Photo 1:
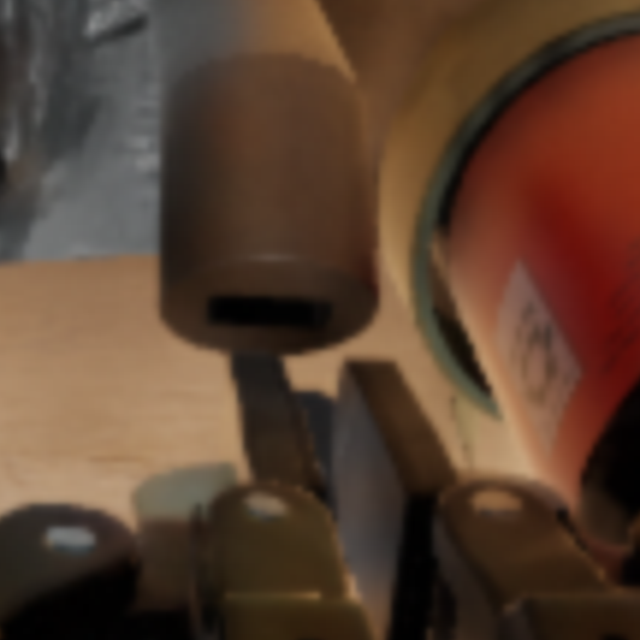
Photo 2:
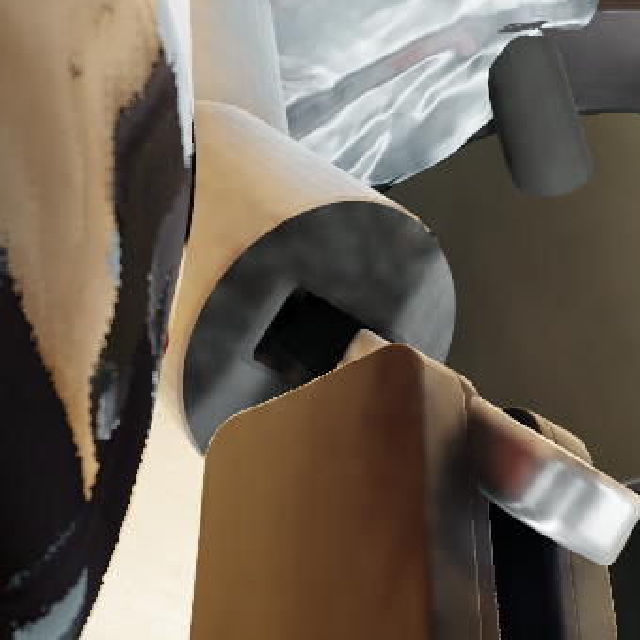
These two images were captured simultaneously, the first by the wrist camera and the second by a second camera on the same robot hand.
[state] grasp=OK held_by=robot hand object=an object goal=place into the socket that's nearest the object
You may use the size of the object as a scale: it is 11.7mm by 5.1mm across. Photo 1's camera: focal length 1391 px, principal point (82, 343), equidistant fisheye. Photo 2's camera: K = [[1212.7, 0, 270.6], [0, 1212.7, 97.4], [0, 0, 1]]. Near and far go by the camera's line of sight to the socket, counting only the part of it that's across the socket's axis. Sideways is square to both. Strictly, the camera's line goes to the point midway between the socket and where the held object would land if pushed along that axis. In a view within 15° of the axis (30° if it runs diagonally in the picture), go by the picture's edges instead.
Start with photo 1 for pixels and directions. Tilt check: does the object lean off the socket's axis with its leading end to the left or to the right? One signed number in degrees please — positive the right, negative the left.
-1

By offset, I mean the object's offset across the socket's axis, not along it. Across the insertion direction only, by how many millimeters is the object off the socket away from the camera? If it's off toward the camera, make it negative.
+3 mm

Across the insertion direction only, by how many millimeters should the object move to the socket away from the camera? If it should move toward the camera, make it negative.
-3 mm

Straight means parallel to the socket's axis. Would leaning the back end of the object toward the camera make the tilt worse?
No

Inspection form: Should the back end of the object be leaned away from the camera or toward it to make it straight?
The back end should be leaned 5° toward the camera.

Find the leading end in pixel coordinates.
(295, 393)

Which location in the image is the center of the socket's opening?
(268, 312)

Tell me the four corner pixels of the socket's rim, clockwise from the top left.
(218, 296), (327, 302), (316, 327), (211, 322)

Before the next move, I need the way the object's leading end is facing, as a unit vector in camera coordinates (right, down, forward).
[0.02, -0.94, 0.34]

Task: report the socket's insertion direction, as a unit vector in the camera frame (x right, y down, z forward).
[0.04, -0.91, 0.42]

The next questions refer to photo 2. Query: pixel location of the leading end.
(375, 370)

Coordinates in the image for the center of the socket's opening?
(326, 349)

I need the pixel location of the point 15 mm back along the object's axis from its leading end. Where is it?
(495, 450)

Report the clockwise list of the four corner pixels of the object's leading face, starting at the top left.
(350, 319), (429, 365), (398, 419), (317, 375)

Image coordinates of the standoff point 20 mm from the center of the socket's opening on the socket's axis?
(459, 465)

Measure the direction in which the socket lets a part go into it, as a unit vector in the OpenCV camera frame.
[-0.47, -0.27, 0.84]

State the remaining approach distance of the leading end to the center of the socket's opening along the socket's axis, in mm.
11 mm

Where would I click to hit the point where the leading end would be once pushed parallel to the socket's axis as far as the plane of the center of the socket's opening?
(310, 316)

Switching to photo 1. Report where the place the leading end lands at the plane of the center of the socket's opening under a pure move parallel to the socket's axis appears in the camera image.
(294, 320)
